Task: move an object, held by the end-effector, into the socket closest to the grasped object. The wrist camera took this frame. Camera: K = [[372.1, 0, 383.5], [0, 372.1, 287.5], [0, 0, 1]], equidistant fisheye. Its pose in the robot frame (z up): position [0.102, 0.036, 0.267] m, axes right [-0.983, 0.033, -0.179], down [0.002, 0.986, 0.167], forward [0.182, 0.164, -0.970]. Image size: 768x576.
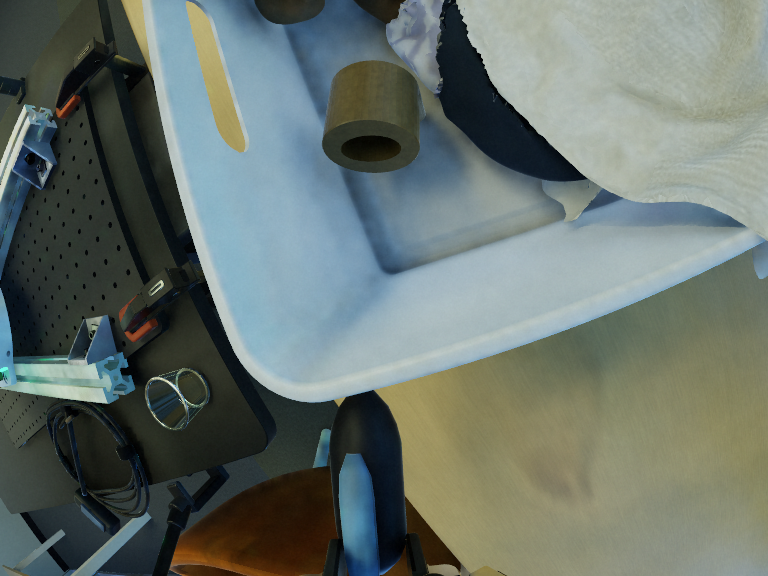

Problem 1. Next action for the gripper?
Swing the object's rear end 6° left, pivoting on its leading end. Move the object 1.7 mm left and 3.0 mm closer to the camera. Then guide it straight in.
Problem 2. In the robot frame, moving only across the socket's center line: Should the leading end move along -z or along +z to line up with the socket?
+z
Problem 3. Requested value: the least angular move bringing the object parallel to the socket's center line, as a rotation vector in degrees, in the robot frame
[1, 2, -5]
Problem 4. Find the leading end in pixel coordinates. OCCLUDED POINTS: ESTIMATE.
[361, 388]
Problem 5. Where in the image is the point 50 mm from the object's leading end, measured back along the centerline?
[368, 493]
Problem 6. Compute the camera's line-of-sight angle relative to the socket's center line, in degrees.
56°
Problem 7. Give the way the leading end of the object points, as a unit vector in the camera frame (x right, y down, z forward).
[-0.06, -0.98, 0.21]
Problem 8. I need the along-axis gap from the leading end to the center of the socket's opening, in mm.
121.0 mm
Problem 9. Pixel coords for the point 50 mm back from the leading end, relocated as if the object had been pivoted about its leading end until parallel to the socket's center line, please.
[358, 493]
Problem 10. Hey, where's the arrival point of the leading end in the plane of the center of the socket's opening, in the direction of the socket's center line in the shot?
[373, 152]
